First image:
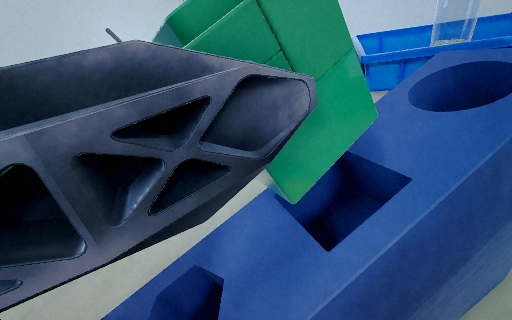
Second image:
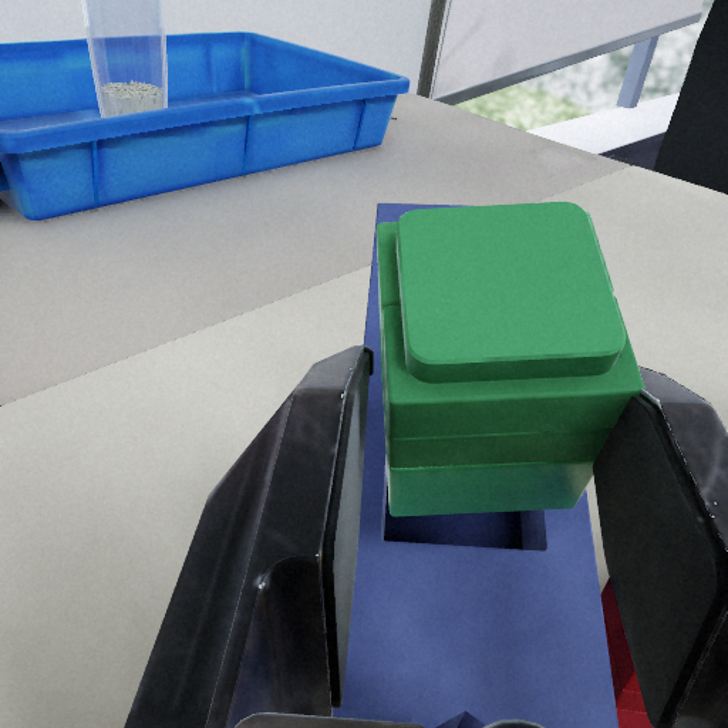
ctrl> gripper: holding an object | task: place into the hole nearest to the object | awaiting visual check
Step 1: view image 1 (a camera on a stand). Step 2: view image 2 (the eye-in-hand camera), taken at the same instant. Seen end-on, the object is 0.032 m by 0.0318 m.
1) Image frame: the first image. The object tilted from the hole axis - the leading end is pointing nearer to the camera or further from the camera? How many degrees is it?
further, 1°
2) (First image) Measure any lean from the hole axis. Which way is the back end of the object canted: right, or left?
It's canted left.
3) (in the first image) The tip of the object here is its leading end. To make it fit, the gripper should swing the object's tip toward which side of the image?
Left
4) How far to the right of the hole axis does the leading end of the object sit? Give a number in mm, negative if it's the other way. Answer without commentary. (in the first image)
-4
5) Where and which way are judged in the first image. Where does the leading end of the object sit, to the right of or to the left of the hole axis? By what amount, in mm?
left, 4 mm
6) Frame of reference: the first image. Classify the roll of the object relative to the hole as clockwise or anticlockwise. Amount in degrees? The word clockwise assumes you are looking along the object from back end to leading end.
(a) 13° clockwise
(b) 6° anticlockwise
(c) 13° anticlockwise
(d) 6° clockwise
b
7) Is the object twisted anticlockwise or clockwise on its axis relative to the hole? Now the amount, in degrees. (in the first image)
anticlockwise, 6°
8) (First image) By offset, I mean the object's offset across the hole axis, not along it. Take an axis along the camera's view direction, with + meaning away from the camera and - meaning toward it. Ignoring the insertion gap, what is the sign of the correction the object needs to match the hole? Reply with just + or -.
+
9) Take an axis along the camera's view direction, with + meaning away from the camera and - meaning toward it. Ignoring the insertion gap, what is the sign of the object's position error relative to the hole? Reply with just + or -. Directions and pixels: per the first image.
-
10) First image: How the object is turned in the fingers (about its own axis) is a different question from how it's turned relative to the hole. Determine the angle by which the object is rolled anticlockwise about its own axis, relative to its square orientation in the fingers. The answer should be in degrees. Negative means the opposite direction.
+6
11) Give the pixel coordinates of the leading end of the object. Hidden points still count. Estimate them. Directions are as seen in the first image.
(298, 145)
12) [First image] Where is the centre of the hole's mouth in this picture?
(333, 189)
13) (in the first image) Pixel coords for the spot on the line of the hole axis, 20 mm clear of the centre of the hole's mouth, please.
(311, 145)
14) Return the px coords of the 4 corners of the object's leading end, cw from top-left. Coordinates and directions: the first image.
(237, 166), (301, 106), (380, 115), (294, 206)
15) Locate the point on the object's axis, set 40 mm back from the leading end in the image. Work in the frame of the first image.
(215, 9)
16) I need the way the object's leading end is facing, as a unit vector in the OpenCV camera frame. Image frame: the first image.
[0.53, 0.69, 0.50]
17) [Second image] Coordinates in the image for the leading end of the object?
(471, 430)
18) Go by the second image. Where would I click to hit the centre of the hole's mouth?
(462, 471)
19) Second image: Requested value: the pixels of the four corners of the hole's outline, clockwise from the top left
(389, 403), (535, 411), (548, 551), (380, 540)
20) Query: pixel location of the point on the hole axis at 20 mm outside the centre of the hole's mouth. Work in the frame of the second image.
(472, 422)
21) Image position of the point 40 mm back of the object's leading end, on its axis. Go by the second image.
(500, 290)
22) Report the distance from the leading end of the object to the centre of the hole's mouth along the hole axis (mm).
23 mm
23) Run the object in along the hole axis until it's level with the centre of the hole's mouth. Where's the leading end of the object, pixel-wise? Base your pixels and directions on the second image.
(460, 487)
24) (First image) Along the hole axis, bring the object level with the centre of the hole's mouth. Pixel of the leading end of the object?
(324, 195)
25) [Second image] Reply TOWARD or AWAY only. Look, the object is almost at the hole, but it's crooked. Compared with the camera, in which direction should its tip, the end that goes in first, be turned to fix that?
TOWARD
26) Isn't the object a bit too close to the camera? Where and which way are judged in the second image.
Yes
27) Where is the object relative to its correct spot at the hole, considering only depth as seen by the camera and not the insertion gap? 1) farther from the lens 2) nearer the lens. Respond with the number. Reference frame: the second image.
2
